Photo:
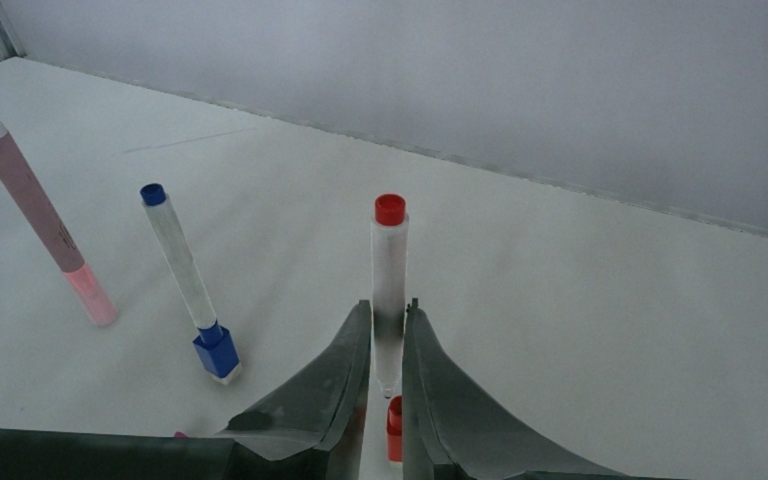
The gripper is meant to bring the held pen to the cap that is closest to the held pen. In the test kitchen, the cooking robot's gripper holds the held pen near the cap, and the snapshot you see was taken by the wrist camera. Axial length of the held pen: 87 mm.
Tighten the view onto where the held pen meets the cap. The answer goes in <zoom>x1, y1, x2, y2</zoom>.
<zoom>340, 350, 440, 450</zoom>
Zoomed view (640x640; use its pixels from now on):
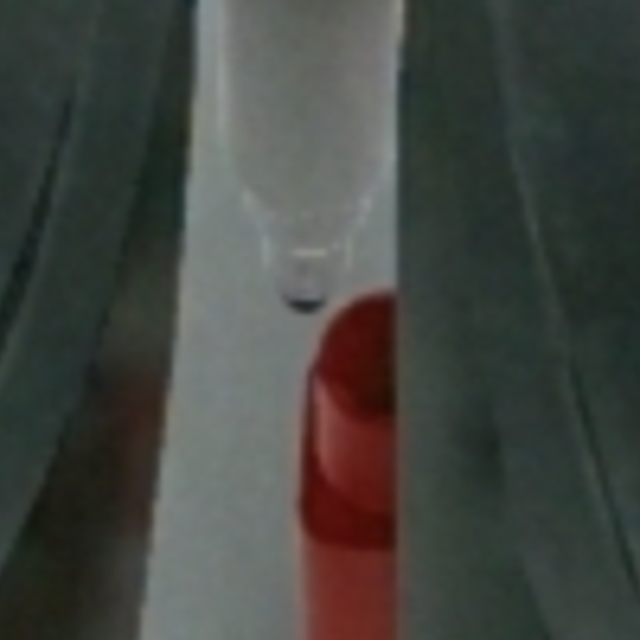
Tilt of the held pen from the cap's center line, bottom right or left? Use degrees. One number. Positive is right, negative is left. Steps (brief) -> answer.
Bottom at [306, 297]
20 mm back along its center line: [309, 90]
If it were straight, that would be at [302, 92]
The difference has a component of 6.1 px right
At about 19.31 px/mm, that's 6.1 / 19.31 = 0.3 mm
Its top leans asin(0.3 / 20) = 1° that way, so its bottom points left
=> -1
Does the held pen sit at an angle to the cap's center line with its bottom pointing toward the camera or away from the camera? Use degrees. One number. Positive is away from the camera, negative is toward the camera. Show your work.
Bottom at [306, 297]
20 mm back along its center line: [309, 90]
If it were straight, that would be at [302, 92]
The difference has a component of 2.7 px away from the camera
At about 16.58 px/mm, that's 2.7 / 16.58 = 0.2 mm
Its top leans asin(0.2 / 20) = 1° that way, so its bottom points toward the camera
=> -1
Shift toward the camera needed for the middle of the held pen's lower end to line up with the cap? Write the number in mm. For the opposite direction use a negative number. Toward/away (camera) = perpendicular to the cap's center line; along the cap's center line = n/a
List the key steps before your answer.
Bottom at [306, 297], cap at [393, 356]
Gap along the axis ≈ 10.1 mm
Pushed straight in, it lands at [308, 389]
Its miss has a component of 33.6 px toward the camera
Scale that way ≈ 15.84 px/mm
Offset = 33.6 / 15.84 = 2.1 mm
=> -2.1
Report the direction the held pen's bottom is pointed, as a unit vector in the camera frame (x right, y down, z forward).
[0.00, 0.75, 0.66]
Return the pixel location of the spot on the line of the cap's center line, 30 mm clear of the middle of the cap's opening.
[398, 59]
